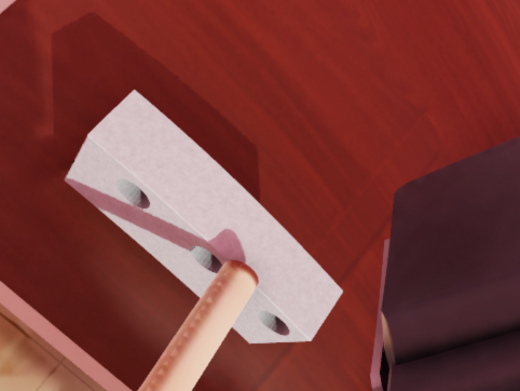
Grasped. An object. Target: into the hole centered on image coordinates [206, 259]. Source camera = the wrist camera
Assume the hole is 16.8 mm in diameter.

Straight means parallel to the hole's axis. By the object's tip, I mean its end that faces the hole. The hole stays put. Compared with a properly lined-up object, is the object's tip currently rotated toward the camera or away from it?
The tip is rotated 10.1° away from the camera.

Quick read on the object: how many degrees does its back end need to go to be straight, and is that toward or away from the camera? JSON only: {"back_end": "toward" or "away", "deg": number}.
{"back_end": "away", "deg": 10.1}

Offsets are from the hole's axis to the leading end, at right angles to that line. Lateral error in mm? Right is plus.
14.3 mm

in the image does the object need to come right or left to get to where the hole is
left

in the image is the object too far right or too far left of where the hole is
too far right

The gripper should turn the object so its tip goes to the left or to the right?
So the tip goes to the right.

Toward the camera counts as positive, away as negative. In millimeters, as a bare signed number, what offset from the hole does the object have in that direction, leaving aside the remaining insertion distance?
15.2

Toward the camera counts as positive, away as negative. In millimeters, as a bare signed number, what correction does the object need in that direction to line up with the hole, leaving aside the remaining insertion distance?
-15.2

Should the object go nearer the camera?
No
